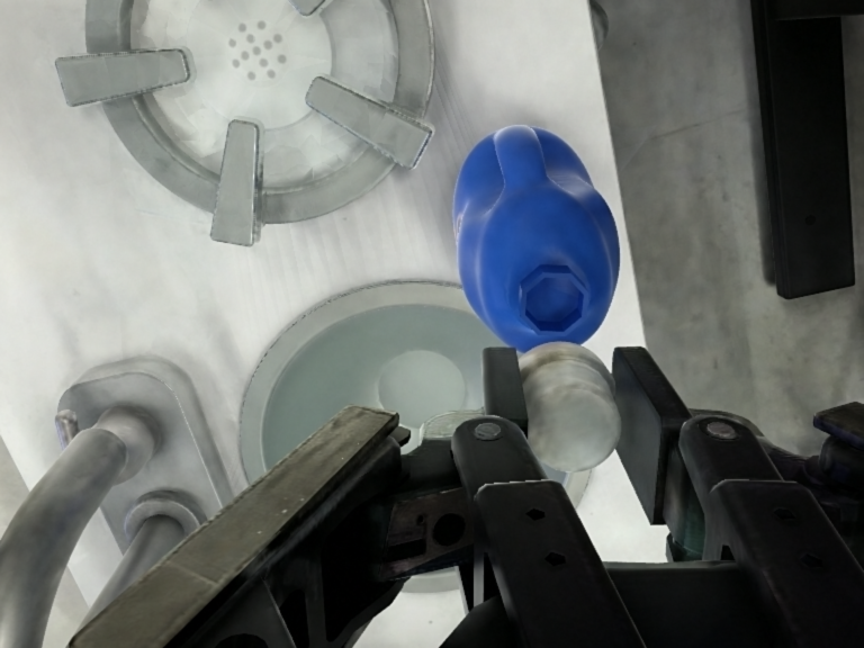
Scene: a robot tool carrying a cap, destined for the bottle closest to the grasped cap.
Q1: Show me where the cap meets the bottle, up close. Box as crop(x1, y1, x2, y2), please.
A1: crop(390, 220, 700, 530)
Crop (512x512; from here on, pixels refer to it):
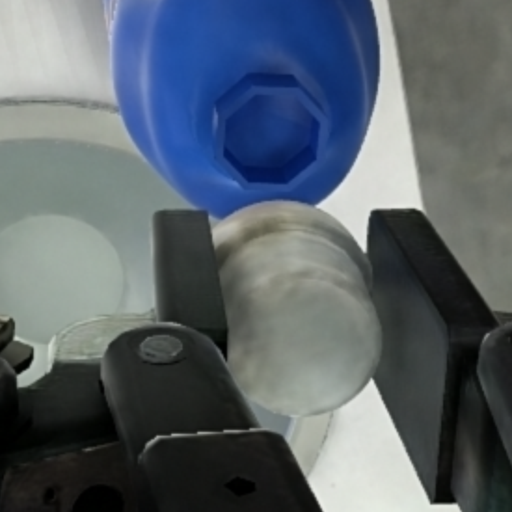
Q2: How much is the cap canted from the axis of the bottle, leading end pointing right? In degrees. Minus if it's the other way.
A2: -3
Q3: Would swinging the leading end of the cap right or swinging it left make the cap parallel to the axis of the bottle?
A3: right
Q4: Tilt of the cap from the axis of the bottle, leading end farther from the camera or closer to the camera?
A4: farther
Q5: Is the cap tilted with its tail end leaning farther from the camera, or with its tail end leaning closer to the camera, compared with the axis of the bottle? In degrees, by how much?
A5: closer, 7 degrees
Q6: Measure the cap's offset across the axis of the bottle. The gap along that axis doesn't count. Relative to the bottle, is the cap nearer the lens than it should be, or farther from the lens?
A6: Farther
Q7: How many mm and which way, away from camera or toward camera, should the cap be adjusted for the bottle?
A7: 5.4 mm toward the camera.
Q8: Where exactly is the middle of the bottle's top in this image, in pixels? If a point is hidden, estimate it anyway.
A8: [271, 140]
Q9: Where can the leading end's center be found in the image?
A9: [276, 284]
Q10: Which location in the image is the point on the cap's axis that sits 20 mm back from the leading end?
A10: [299, 335]
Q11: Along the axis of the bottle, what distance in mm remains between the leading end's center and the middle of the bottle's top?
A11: 40.5 mm
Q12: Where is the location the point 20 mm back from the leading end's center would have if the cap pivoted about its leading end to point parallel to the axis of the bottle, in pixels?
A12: [296, 354]
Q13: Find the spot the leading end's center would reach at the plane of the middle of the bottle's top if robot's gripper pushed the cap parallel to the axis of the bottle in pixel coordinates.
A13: [247, 179]
